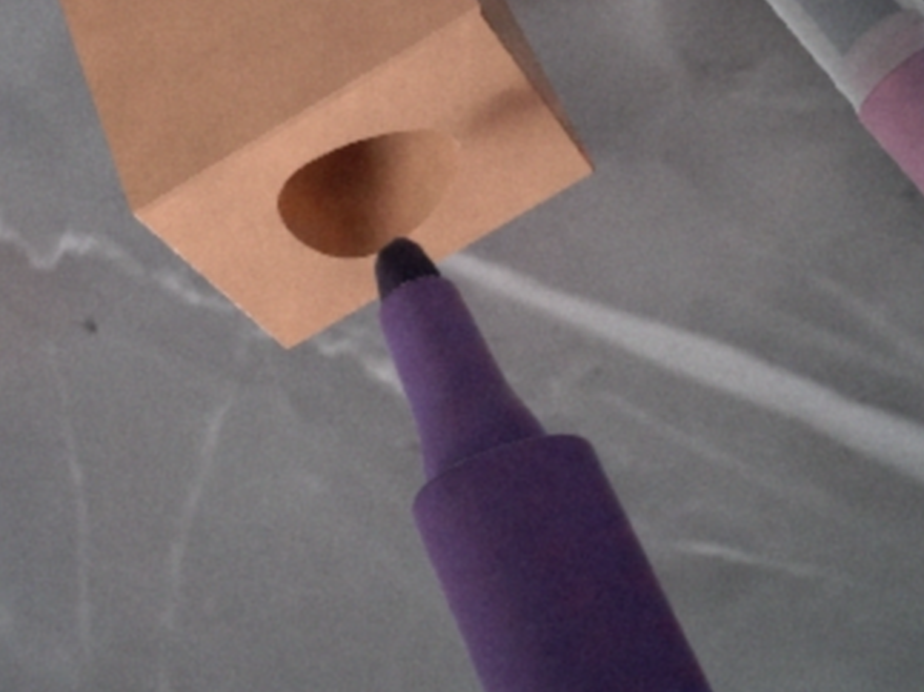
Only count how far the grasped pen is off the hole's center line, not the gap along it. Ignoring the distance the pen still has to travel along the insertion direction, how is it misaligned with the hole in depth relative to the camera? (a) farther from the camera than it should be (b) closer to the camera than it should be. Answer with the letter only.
b
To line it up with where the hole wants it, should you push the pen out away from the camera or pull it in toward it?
Push out
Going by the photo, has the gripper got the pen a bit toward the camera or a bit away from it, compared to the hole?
A bit toward the camera, 5 mm.
